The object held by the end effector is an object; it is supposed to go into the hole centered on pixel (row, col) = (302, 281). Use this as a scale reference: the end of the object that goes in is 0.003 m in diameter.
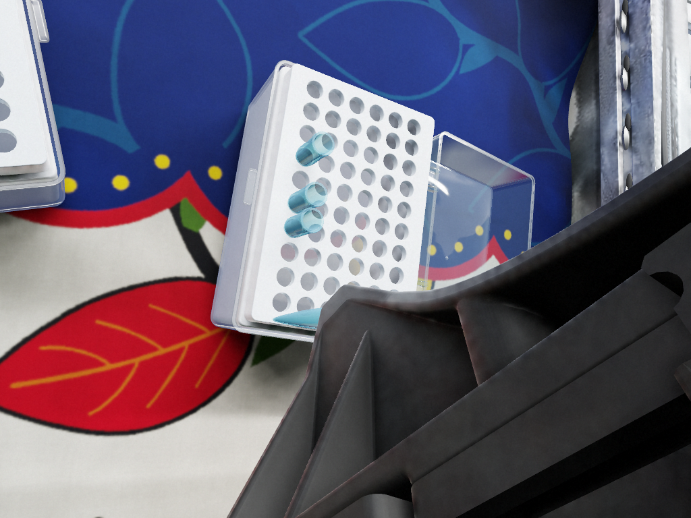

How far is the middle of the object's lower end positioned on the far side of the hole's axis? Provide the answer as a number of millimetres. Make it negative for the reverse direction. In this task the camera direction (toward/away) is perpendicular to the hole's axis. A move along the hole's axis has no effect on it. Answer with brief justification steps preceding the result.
Leading end at (274, 319), hole at (281, 302)
Gap along the axis ≈ 3.4 mm
Pushed straight in, it lands at (271, 319)
Its miss has a component of 10.3 px towards the camera
Scale that way ≈ 2.36 px/mm
Offset = 10.3 / 2.36 = 4.4 mm
Answer: -4.4
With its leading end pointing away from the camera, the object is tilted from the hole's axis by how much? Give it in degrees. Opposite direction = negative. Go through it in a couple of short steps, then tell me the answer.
Leading end at (274, 319)
30 mm back along its center line: (304, 318)
If it were straight, that would be at (303, 320)
The difference has a component of 0.8 px away from the camera
At about 2.71 px/mm, that's 0.8 / 2.71 = 0.3 mm
Its tail end leans asin(0.3 / 30) = 1° that way, so its leading end points towards the camera
Answer: -1
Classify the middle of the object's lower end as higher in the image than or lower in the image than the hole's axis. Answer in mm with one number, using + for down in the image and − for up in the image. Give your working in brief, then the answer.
Leading end at (274, 319), hole at (281, 302)
Gap along the axis ≈ 3.4 mm
Pushed straight in, it lands at (271, 319)
Its miss has a component of 16.7 px down in the image
Scale that way ≈ 2.5 px/mm
Offset = 16.7 / 2.5 = 6.7 mm
Answer: 6.7
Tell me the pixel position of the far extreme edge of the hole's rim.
(291, 302)
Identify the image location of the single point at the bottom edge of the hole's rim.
(281, 312)
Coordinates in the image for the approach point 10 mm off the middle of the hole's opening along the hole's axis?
(290, 302)
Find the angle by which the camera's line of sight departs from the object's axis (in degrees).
20°
